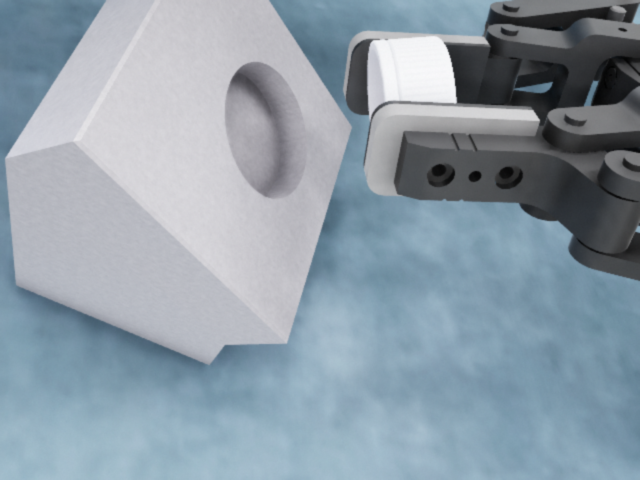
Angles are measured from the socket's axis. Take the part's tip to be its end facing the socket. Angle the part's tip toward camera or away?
away

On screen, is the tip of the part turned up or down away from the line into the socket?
up
